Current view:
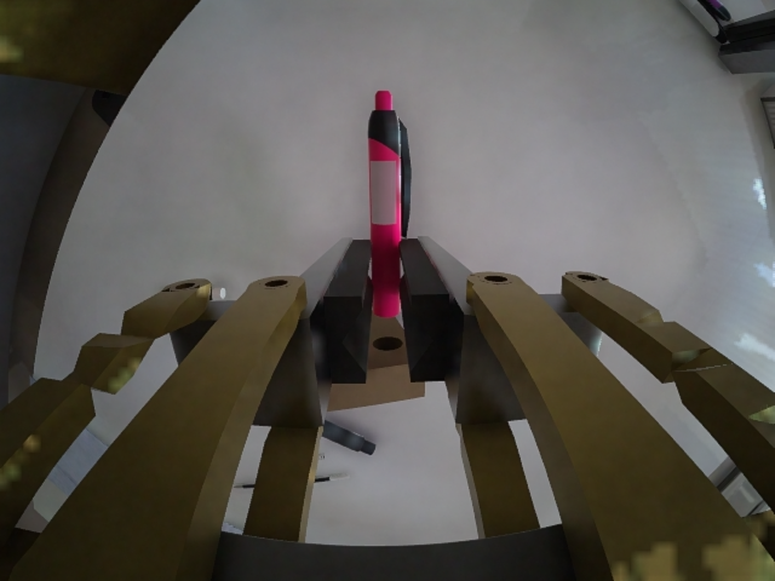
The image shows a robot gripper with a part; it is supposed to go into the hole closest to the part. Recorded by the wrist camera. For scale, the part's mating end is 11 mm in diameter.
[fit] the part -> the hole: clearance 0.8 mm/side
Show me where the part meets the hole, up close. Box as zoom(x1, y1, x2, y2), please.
zoom(310, 180, 490, 360)
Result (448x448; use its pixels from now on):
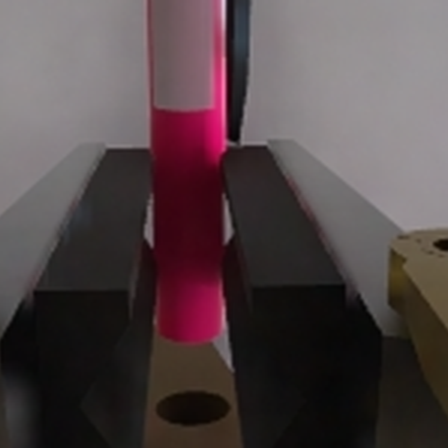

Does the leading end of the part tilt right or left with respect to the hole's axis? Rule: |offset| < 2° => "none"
none

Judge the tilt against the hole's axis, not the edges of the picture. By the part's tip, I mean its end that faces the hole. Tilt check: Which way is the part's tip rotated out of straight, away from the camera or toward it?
The tip is rotated 6° away from the camera.

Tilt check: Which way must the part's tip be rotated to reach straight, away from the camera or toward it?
The tip must be rotated 6° toward the camera.
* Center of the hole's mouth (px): [192, 407]
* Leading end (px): [190, 326]
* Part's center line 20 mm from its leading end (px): [188, 210]
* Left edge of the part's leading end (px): [156, 327]
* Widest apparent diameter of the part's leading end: 68 px
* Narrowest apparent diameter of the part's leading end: 32 px
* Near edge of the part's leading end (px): [190, 343]
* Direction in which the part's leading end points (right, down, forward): [0.01, 0.90, 0.43]
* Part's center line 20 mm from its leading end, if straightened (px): [186, 205]
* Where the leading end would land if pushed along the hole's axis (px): [192, 403]
